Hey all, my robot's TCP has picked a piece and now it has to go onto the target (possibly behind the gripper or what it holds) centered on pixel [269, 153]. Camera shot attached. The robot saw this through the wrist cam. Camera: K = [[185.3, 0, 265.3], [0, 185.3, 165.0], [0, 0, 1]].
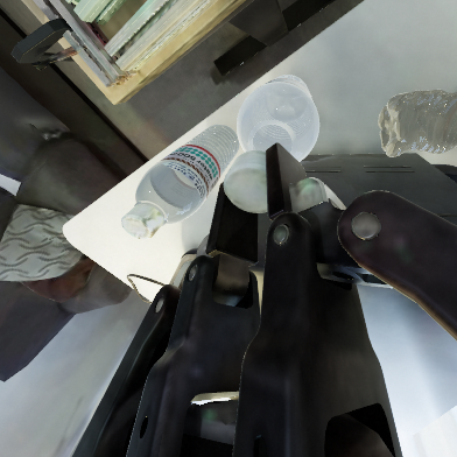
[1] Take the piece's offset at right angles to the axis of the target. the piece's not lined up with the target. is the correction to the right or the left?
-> to the right
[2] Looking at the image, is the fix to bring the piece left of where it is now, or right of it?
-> The fix is to bring it right.
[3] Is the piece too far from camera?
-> Yes
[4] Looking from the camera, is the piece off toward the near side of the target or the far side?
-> Far side
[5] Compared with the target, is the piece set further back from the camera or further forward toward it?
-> Further back
